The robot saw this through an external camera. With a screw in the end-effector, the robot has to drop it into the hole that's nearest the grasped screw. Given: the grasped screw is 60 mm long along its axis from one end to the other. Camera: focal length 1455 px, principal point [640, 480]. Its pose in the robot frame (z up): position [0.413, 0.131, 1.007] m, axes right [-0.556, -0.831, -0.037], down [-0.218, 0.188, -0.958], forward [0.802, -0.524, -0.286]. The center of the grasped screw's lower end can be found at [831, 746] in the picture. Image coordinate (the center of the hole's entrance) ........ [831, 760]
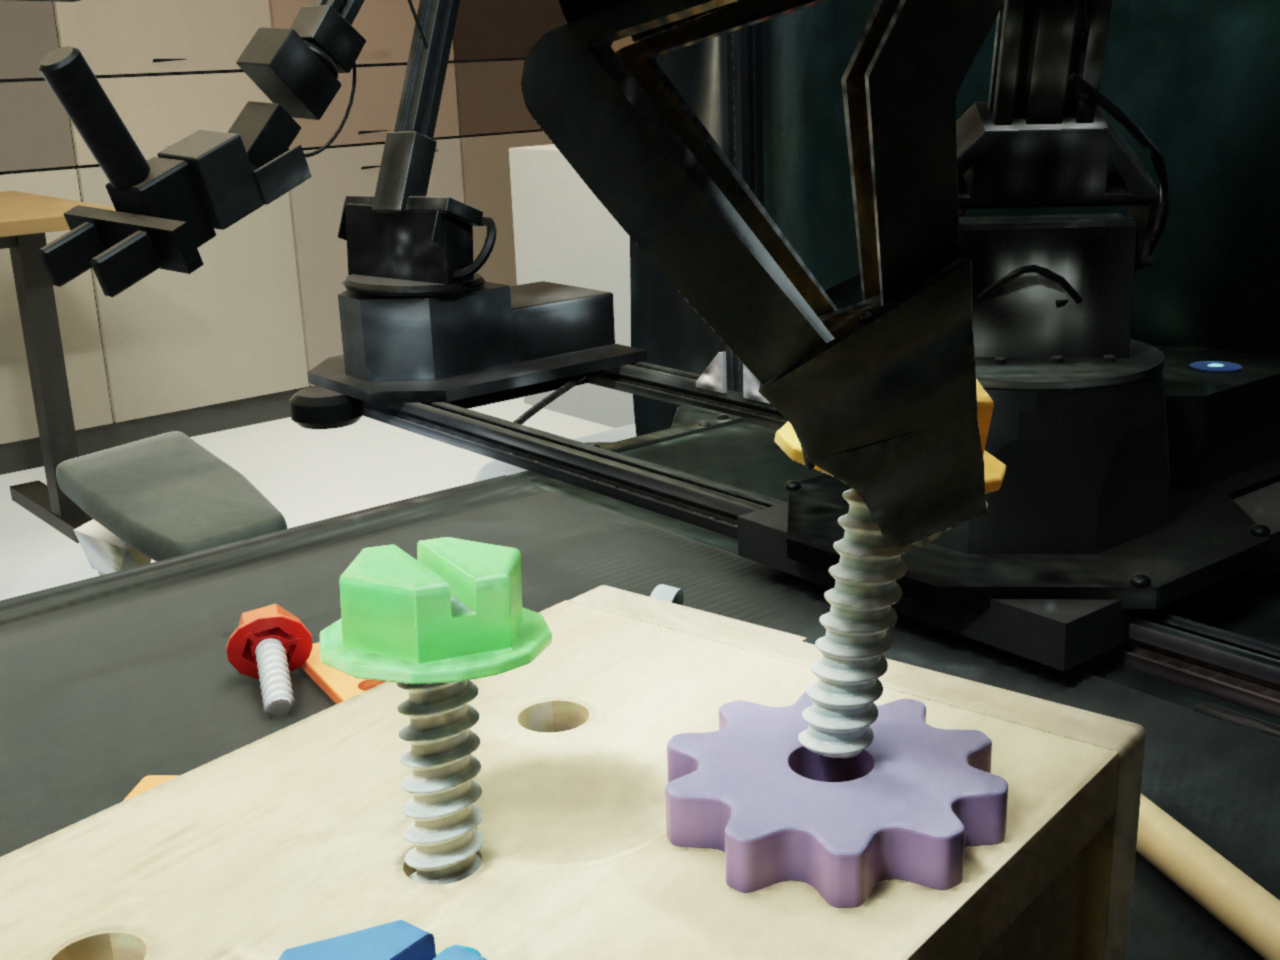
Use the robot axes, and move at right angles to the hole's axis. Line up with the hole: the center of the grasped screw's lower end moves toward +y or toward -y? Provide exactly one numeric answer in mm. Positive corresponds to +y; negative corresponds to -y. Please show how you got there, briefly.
Move to the right ≈ 0.0 mm, along [-0.66, -0.75, 0.00]
Move further from the camera ≈ -0.3 mm, along [0.75, -0.66, 0.00]
y: 0.0 × -0.75 + -0.3 × -0.66 = 0.2 mm
Final answer: 0.2
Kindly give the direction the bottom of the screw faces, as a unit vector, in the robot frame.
[0.10, 0.14, -0.99]
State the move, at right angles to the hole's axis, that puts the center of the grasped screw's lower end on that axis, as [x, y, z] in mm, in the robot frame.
[-0.2, 0.2, 0.0]
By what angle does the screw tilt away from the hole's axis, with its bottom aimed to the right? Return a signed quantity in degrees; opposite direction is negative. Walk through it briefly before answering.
Bottom at [831, 746]
30 mm back along its center line: [865, 567]
If it were straight, that would be at [831, 565]
The difference has a component of 34.3 px to the right
At about 6.73 px/mm, that's 34.3 / 6.73 = 5.1 mm
Its top leans asin(5.1 / 30) = 10° that way, so its bottom points to the left
Final answer: -10
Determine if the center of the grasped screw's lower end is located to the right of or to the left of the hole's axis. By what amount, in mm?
0.0 mm
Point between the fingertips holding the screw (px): [918, 513]
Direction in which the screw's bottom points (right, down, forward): [-0.14, 0.95, 0.28]
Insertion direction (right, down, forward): [0.04, 0.96, 0.29]
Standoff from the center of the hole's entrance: 2.3 mm
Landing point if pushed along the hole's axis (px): [831, 759]
